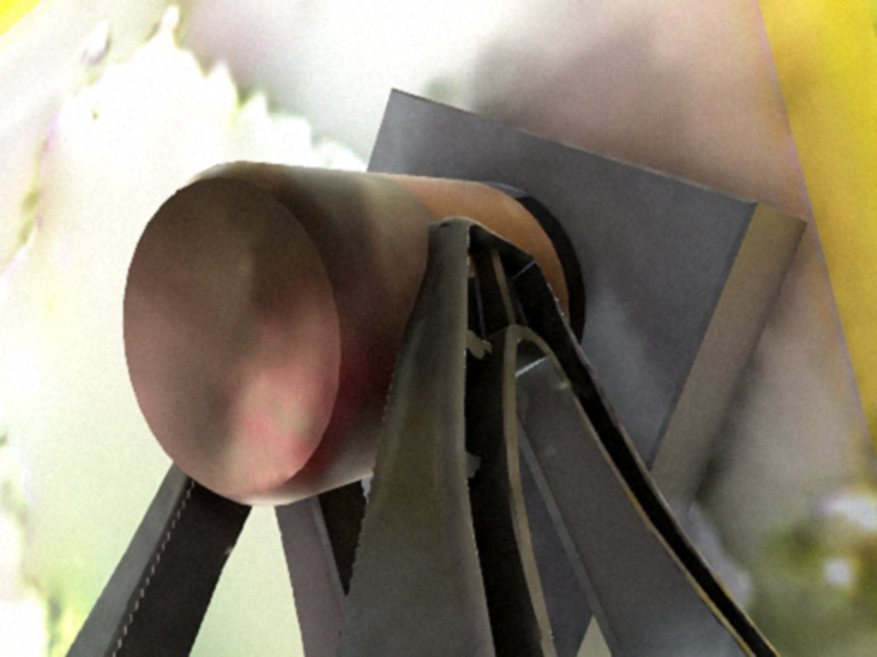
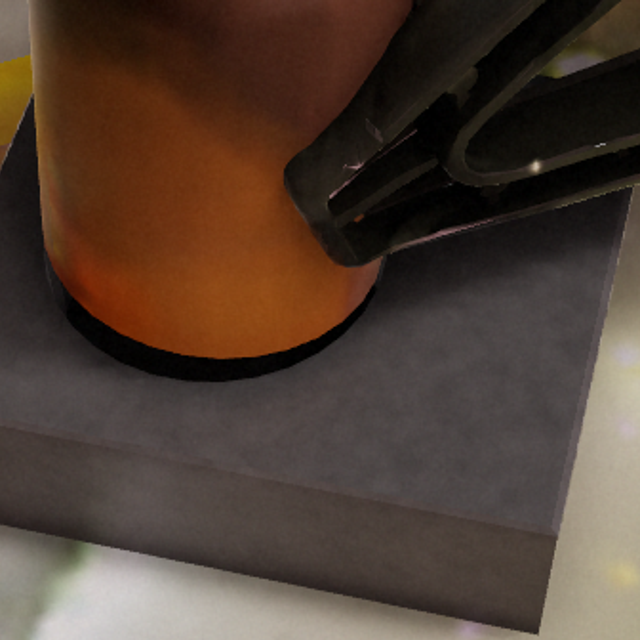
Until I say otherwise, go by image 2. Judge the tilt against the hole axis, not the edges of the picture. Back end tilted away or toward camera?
away
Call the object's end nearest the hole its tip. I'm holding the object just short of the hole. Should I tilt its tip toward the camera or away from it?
Away from the camera.
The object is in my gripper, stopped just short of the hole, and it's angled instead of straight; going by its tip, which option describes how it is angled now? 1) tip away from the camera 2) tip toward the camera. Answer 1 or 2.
2
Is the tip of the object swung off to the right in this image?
No.
